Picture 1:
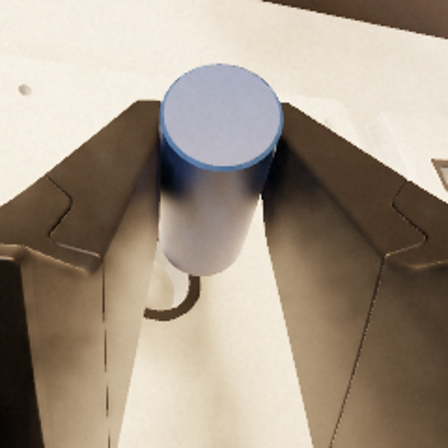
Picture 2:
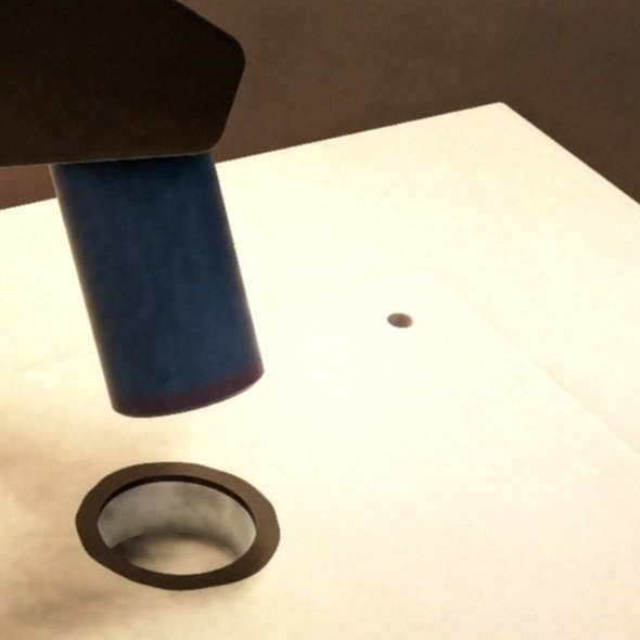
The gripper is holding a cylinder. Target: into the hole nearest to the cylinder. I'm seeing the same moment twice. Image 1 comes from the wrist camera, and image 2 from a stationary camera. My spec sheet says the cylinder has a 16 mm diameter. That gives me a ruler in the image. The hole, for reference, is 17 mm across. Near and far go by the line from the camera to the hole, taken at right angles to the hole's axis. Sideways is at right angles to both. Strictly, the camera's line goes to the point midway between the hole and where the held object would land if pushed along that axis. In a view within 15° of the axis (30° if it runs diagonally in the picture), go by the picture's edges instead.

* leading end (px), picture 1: [201, 237]
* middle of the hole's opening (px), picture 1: [154, 272]
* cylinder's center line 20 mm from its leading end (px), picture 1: [208, 198]
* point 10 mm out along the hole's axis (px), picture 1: [175, 252]
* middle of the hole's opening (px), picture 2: [177, 523]
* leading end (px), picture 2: [189, 392]
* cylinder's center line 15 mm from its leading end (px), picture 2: [153, 251]
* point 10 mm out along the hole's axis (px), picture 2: [182, 448]
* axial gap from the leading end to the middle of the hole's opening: 18.3 mm
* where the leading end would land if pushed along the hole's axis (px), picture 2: [178, 532]
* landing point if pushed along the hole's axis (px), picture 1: [160, 275]

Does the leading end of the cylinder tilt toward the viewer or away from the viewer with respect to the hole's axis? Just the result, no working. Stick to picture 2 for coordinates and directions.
toward

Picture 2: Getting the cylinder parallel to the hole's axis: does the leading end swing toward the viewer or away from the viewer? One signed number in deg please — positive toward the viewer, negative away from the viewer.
-20.3

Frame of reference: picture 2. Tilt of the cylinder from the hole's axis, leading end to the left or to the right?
right

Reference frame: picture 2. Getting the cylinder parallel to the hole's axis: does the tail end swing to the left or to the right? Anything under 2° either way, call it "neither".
right

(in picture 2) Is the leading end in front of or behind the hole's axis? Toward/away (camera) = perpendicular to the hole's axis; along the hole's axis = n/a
in front

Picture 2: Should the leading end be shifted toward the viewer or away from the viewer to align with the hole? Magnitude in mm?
away, 1.5 mm
